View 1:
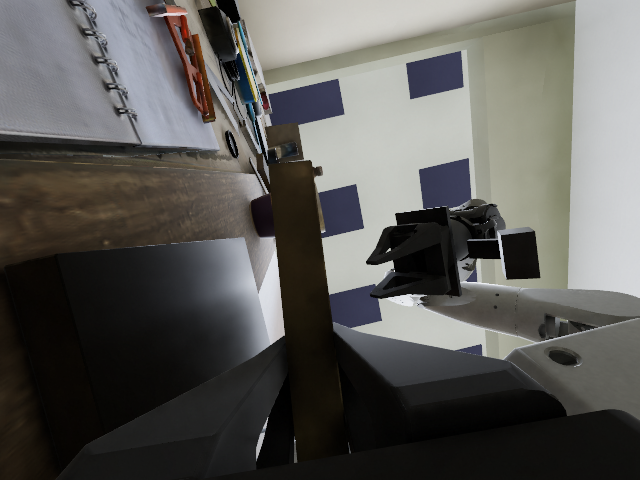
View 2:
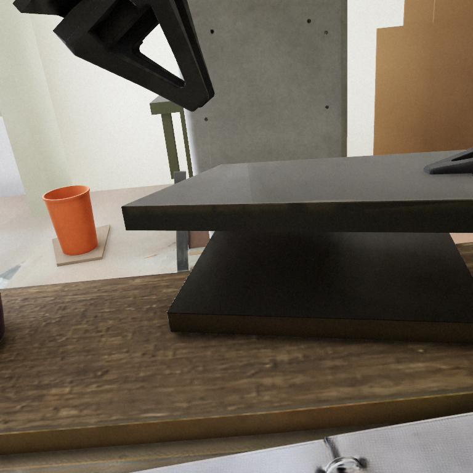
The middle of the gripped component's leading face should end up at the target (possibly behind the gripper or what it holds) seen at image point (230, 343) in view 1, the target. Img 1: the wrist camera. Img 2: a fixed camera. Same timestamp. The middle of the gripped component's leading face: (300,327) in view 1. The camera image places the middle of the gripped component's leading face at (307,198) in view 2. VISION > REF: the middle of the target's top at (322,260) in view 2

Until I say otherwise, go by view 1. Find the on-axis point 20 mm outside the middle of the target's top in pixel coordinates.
(259,336)

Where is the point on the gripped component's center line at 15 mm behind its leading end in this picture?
(321,324)

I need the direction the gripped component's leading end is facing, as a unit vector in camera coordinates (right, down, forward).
[-0.99, 0.12, -0.07]

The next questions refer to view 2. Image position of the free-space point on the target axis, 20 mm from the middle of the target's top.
(321,235)

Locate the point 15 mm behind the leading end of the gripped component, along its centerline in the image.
(306,177)

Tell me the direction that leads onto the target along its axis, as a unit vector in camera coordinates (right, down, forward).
[0.10, 0.91, 0.41]

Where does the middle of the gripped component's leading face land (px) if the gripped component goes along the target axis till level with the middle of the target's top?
(309,258)

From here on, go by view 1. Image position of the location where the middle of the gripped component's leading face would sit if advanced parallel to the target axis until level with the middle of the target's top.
(236,343)

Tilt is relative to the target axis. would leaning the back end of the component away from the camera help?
no

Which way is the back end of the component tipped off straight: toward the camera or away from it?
The back end is tipped away from the camera.

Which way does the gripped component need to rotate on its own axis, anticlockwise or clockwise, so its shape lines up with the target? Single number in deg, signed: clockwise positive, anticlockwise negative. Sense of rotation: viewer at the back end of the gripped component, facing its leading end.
-11

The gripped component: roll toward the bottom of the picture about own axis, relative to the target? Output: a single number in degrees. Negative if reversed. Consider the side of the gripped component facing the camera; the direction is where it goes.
-11

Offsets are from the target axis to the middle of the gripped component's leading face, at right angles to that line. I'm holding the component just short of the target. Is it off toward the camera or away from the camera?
It's off away from the camera.

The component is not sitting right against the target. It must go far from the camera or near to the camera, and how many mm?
Near to the camera, by 10.1 mm.

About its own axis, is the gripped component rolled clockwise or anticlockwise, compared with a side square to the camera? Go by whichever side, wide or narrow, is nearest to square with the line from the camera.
anticlockwise
